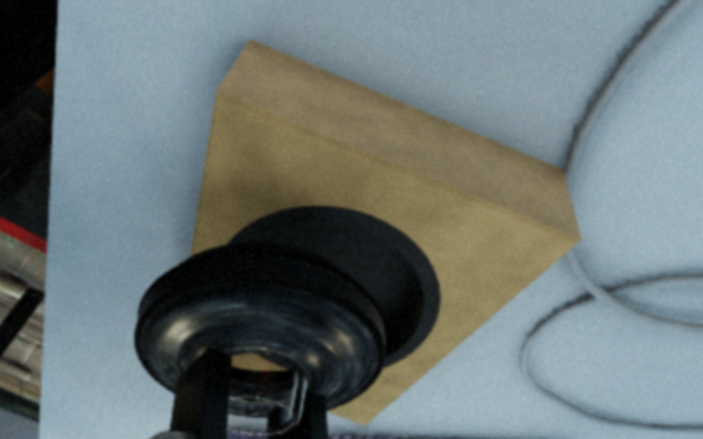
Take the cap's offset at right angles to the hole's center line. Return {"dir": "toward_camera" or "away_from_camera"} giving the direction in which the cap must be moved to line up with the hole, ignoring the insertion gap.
{"dir": "away_from_camera"}
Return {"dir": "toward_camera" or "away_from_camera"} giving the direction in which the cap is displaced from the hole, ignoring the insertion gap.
{"dir": "toward_camera"}
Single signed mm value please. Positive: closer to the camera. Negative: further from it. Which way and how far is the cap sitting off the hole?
18.3
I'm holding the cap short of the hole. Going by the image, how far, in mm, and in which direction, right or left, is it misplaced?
18.8 mm, left
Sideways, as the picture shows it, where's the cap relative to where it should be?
Too far left
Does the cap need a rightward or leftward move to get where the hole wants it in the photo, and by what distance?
Rightward, 18.8 mm
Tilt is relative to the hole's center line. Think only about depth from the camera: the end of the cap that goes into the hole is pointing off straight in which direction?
Toward the camera
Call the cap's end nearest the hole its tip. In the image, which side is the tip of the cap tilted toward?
Left
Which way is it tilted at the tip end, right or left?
left
